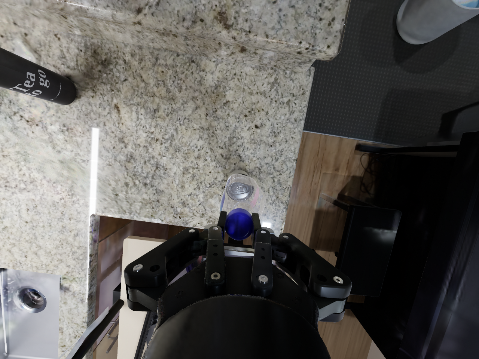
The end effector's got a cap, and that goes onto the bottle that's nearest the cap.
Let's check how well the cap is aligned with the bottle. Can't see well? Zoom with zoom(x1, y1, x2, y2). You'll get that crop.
zoom(180, 170, 280, 270)
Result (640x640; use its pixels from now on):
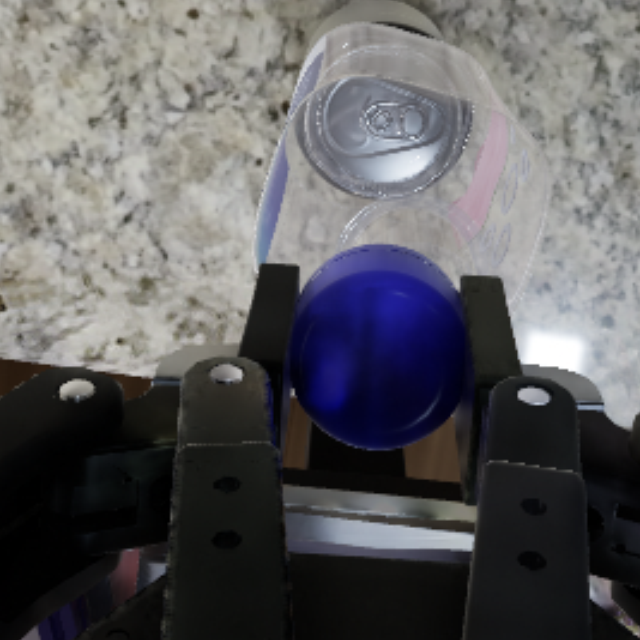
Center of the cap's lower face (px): (379, 328)
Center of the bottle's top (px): (416, 307)
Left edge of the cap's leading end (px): (293, 336)
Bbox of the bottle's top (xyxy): [347, 241, 484, 372]
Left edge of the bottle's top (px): (348, 314)
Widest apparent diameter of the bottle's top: 137 px
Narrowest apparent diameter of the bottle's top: 129 px
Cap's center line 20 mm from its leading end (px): (379, 368)
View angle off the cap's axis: 18°
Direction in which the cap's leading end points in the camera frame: [0.00, -0.08, 1.00]
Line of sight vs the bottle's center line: 21°
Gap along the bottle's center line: 10 mm
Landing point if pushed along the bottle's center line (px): (378, 307)

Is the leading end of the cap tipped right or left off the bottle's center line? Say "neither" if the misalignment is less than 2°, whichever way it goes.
neither

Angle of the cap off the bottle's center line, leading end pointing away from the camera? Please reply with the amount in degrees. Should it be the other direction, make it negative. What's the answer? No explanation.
4

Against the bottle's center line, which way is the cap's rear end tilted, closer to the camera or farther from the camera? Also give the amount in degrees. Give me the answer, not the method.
Closer, 4°

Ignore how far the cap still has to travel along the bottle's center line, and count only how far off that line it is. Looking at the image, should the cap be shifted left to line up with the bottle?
No

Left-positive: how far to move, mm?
-7 mm

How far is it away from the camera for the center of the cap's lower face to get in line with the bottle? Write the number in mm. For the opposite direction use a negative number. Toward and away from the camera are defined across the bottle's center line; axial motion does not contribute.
1

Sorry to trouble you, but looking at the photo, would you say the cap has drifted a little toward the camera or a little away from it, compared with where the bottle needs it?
toward
